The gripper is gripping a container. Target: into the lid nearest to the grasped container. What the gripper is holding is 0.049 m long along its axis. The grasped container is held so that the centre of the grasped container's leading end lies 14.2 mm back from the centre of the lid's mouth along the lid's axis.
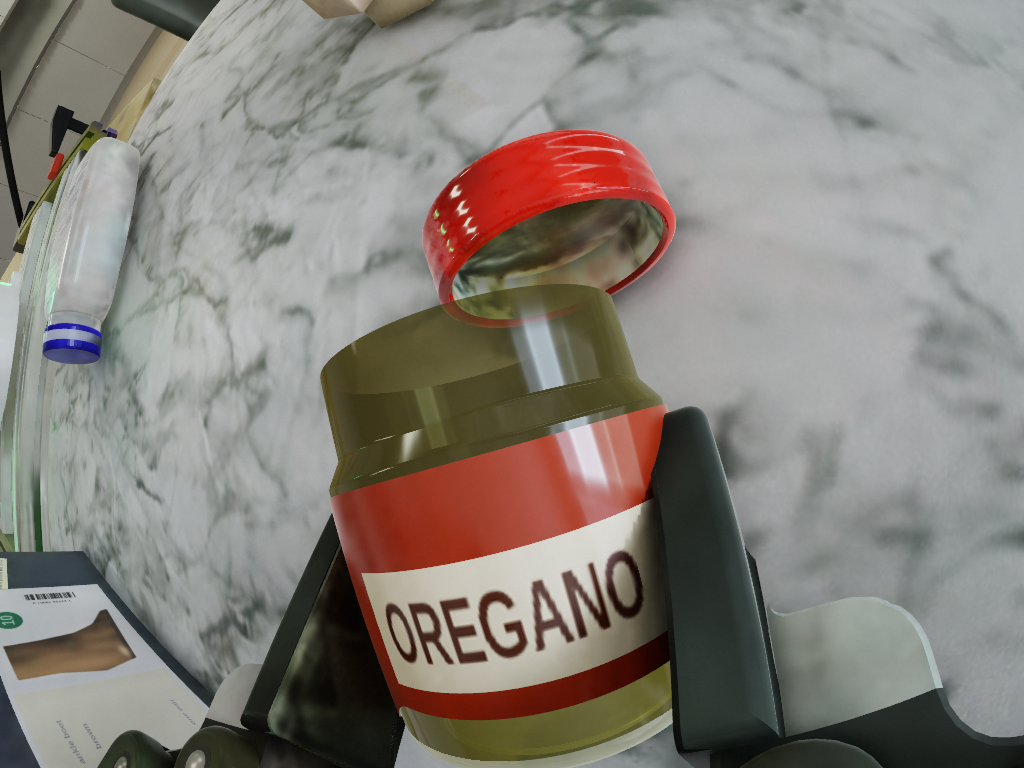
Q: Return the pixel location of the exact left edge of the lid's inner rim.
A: (452, 309)
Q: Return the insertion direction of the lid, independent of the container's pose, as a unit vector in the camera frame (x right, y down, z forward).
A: [-0.30, -0.92, 0.27]
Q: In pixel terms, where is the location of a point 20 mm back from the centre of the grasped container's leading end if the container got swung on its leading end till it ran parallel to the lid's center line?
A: (513, 492)
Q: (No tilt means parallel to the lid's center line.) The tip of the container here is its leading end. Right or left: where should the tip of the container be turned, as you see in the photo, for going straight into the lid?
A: left
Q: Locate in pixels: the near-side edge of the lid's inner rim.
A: (553, 206)
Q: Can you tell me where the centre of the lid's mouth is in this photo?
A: (562, 270)
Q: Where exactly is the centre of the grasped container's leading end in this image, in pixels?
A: (468, 348)
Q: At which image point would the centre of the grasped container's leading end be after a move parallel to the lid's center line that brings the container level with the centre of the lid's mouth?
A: (443, 261)
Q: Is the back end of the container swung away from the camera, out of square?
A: Yes
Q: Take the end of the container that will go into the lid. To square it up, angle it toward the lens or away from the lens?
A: Away from the lens
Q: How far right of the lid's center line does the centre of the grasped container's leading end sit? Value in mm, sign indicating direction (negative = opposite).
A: -17.3
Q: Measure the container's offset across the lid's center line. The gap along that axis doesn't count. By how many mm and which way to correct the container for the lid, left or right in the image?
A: 17.3 mm right
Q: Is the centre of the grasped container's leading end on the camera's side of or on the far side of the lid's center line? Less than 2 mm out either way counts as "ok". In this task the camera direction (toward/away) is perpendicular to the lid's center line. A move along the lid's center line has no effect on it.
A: Camera's side
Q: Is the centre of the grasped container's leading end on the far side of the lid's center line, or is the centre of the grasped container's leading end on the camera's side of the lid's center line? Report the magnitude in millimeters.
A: 16.4 mm to the camera's side
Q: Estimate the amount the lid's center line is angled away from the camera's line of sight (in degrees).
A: 64
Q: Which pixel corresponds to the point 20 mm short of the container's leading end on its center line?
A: (509, 493)
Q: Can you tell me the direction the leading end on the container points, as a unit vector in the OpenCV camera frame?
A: [-0.27, -0.95, 0.16]
